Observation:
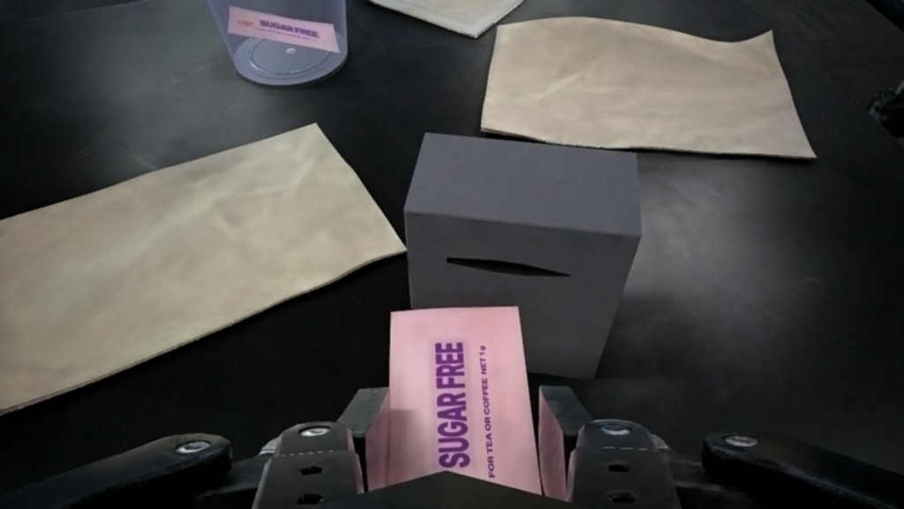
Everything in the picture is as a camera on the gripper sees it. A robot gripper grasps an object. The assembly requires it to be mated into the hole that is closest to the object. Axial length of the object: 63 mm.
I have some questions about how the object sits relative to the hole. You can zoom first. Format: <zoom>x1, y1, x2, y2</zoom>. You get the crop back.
<zoom>240, 69, 680, 509</zoom>
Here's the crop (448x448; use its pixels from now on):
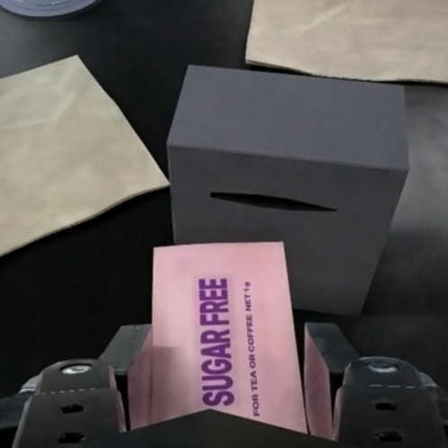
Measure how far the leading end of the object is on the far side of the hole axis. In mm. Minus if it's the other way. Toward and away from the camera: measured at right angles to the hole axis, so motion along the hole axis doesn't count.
-7
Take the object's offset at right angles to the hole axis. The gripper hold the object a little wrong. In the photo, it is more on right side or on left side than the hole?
Left side
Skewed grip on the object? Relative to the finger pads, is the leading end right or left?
left
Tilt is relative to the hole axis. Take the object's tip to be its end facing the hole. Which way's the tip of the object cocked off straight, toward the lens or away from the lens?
Toward
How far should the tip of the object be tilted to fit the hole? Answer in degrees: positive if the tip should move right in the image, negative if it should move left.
+11°
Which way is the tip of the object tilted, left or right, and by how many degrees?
Left, 11 degrees
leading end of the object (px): [218, 243]
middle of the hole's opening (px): [272, 202]
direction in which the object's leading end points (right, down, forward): [-0.04, -0.78, 0.63]
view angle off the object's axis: 56°
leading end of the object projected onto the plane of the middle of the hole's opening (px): [229, 181]
